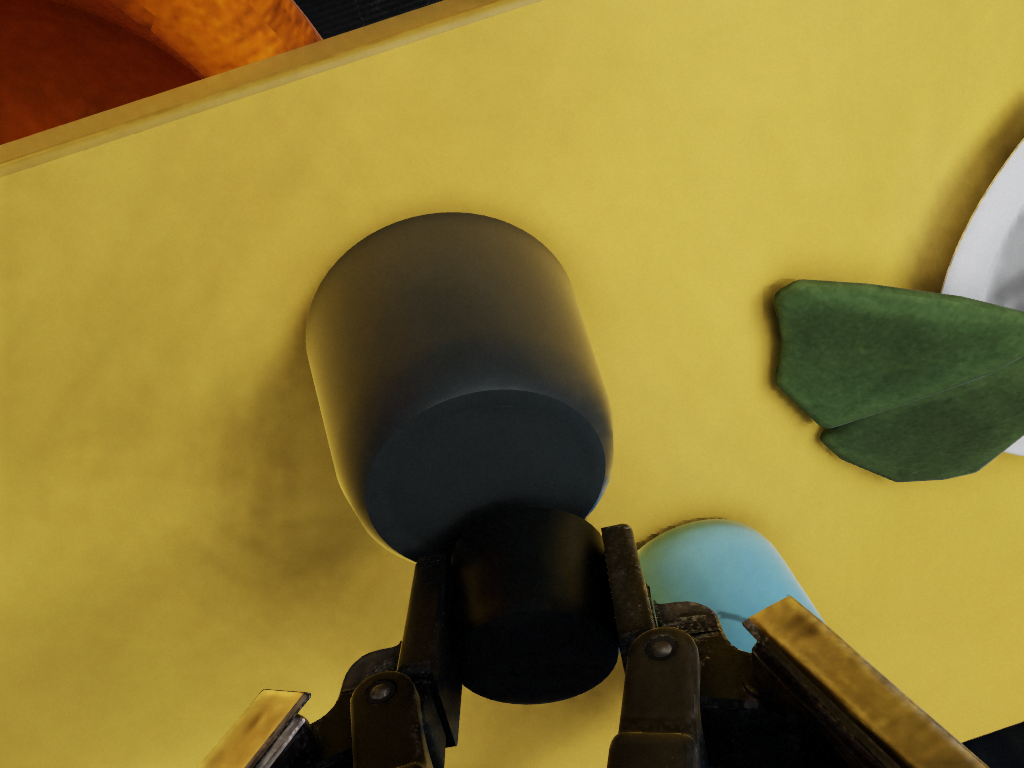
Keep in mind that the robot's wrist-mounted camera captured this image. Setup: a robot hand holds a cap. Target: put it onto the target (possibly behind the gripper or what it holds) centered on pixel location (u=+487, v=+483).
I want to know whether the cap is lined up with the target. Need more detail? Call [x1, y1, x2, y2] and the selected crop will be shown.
[190, 268, 690, 768]
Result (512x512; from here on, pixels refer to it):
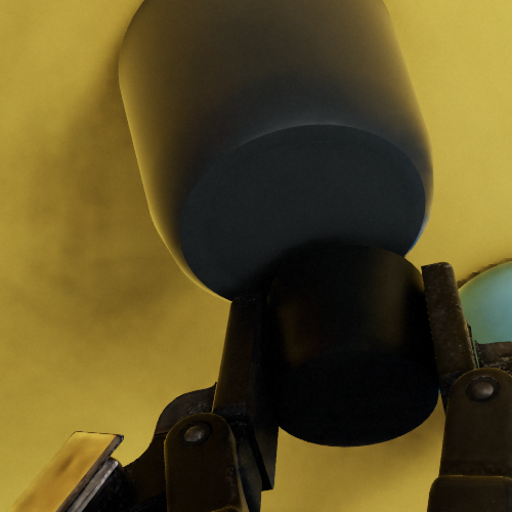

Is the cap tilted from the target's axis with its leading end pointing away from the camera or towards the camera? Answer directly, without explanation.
Towards

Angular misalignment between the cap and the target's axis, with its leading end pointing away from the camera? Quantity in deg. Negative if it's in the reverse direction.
-2.7

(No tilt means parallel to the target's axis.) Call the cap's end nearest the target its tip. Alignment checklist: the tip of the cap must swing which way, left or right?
left

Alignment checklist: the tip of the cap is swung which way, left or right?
right

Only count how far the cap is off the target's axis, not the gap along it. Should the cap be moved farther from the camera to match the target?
No

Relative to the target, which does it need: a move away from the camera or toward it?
toward

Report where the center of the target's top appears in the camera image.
(304,220)

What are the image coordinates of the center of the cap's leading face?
(347,299)

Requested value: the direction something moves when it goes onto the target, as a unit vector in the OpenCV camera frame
[-0.20, -0.55, 0.81]

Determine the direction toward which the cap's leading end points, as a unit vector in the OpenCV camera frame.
[-0.05, -0.62, 0.78]

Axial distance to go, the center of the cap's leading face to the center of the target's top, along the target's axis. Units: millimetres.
6 mm

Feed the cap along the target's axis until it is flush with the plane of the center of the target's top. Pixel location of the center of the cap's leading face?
(341,279)
